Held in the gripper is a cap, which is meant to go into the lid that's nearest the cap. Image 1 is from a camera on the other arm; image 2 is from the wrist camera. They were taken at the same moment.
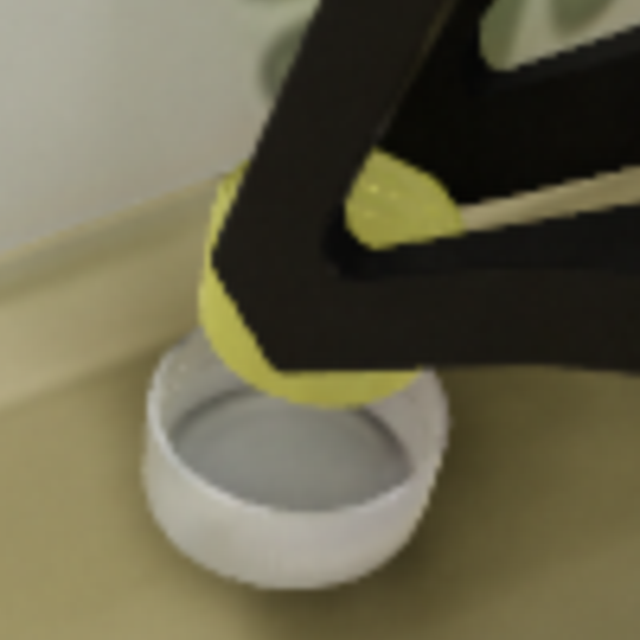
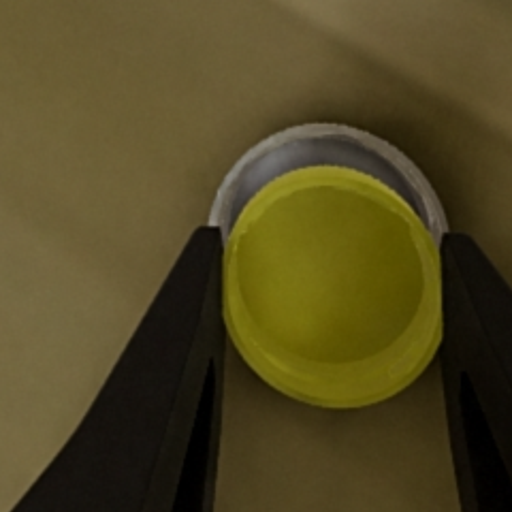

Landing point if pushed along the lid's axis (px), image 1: [300, 407]

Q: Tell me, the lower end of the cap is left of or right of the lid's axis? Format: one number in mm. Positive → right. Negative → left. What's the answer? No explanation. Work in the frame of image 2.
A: 0
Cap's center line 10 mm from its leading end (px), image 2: [330, 289]
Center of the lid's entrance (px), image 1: [298, 406]
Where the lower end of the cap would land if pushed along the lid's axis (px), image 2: [325, 248]
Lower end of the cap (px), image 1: [317, 321]

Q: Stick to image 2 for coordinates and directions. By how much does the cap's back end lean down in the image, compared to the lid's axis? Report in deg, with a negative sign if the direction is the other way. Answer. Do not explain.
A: 4

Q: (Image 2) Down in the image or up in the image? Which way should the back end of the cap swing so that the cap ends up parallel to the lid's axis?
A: Up
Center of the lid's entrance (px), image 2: [325, 246]

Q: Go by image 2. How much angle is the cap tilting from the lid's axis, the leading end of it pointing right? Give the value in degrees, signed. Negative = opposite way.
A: 0
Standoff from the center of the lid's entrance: 11 mm

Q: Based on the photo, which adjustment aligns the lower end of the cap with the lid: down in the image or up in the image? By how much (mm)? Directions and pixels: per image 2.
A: 0 mm

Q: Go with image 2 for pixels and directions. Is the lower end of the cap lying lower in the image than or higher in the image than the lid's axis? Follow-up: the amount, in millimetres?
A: 0 mm
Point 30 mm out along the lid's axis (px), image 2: [334, 303]
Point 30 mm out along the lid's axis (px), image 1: [350, 139]
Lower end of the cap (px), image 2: [327, 265]

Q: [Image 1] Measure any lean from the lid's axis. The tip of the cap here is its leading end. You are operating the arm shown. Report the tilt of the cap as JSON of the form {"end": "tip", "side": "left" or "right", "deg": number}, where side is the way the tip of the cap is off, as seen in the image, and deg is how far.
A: {"end": "tip", "side": "left", "deg": 3}
